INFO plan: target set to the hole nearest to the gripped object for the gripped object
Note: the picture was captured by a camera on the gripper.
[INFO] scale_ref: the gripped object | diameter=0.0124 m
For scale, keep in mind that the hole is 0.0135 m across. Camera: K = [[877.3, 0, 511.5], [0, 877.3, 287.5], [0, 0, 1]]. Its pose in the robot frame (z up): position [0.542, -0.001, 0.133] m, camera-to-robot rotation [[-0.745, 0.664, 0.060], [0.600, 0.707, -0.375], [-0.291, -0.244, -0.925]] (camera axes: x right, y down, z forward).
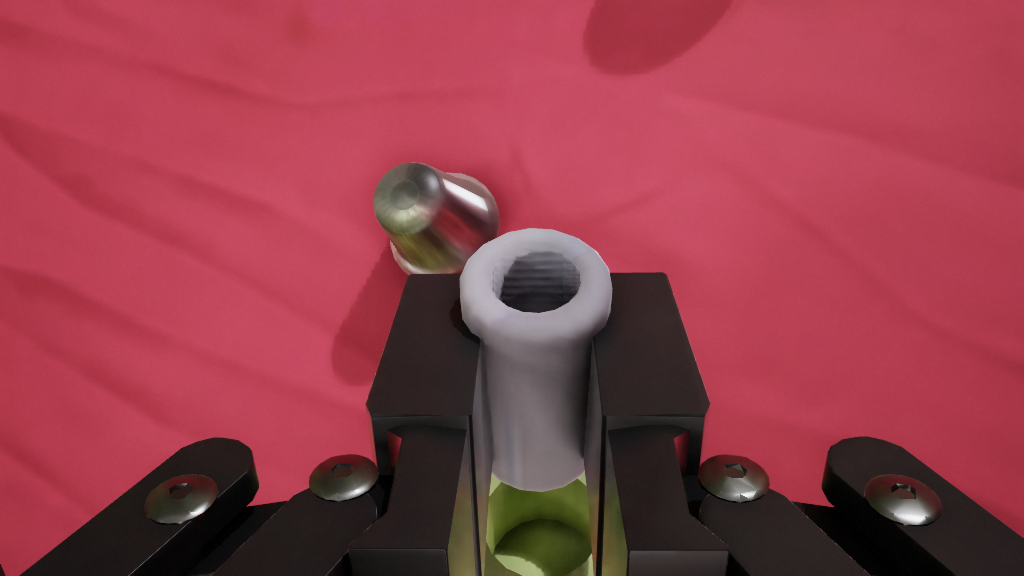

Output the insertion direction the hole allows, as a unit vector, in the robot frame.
[0.45, 0.20, -0.87]

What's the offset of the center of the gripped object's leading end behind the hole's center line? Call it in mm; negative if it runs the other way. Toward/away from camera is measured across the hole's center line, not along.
1.8

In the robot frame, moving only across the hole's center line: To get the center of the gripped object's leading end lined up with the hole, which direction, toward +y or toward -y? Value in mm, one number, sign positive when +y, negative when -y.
1.5

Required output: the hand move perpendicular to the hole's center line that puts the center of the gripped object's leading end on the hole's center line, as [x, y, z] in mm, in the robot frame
[0.7, 1.5, 0.7]

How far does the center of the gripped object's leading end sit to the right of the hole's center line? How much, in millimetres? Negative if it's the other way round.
-0.2
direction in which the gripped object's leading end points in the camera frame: [0.03, 0.66, 0.75]
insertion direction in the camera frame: [0.04, 0.65, 0.76]
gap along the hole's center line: 14.5 mm
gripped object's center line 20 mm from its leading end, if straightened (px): [532, 317]
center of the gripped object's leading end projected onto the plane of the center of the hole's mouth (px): [539, 506]
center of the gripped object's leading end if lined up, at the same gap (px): [539, 455]
